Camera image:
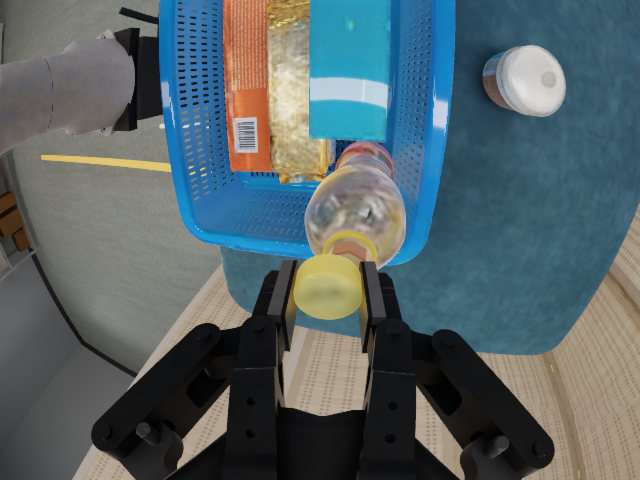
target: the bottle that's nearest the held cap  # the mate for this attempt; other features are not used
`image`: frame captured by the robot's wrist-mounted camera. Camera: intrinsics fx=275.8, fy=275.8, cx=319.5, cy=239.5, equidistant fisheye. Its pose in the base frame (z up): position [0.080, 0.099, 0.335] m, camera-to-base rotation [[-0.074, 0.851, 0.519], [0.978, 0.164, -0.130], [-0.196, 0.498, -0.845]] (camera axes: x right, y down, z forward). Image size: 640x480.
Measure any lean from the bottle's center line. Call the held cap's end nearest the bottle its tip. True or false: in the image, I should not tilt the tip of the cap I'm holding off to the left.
True

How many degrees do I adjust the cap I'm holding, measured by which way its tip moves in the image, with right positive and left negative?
8°

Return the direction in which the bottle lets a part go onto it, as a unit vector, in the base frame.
[0.00, 0.00, -1.00]

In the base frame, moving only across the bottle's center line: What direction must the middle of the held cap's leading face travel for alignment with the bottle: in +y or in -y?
+y

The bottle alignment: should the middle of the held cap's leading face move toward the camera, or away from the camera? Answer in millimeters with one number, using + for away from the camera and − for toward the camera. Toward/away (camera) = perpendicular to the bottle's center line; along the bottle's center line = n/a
+5.1

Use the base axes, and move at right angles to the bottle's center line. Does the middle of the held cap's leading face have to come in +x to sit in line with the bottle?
Yes

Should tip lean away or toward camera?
away

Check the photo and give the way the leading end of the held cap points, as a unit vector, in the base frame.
[-0.09, -0.14, -0.99]

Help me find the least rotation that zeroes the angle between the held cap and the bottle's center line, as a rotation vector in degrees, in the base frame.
[8, -5, 0]

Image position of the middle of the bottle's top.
(346, 270)

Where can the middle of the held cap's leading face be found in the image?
(328, 277)

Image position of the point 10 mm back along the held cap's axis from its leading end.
(327, 293)

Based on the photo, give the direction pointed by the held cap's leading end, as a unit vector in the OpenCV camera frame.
[0.07, -0.59, 0.80]

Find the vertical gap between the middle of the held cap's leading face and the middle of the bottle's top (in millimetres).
15.2 mm
